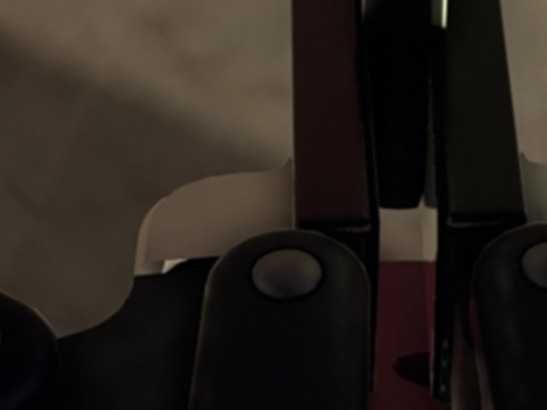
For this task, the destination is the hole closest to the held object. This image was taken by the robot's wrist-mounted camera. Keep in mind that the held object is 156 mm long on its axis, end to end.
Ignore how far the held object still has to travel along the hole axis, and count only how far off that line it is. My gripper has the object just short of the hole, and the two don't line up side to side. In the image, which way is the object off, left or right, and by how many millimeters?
Left, 6.4 mm

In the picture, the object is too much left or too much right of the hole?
Too much left

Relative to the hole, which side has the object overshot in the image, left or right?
Left

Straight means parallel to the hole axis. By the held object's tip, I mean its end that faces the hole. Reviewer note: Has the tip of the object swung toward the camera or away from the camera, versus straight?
The tip has swung 6° away from the camera.

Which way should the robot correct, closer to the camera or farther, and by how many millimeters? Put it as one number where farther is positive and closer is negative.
-2.2 mm

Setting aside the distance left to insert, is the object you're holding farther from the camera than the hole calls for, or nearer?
Farther

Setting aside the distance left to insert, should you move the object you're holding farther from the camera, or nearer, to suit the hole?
Nearer
